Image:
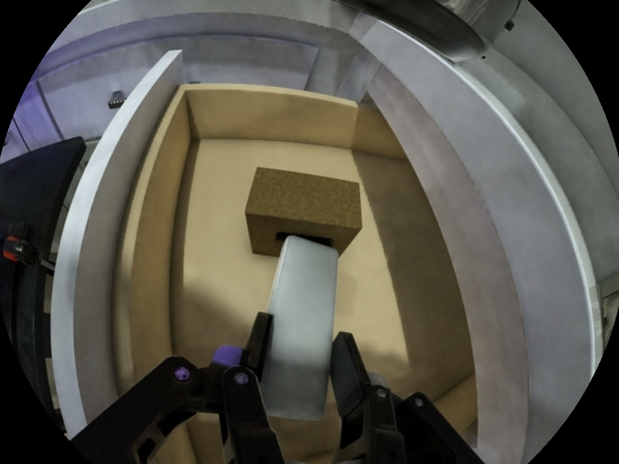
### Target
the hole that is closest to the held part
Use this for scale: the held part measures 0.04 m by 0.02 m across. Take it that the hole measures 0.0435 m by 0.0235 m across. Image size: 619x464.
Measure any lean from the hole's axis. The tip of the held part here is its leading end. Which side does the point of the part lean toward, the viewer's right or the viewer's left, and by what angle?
The viewer's right, 4°
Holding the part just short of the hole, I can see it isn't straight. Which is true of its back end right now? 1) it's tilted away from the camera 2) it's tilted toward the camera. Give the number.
2
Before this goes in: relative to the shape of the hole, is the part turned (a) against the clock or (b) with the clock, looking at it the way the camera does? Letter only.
b
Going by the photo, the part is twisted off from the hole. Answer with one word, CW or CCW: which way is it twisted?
CW
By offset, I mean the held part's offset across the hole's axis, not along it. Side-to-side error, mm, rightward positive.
5.1 mm
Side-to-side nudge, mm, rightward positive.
-5.1 mm
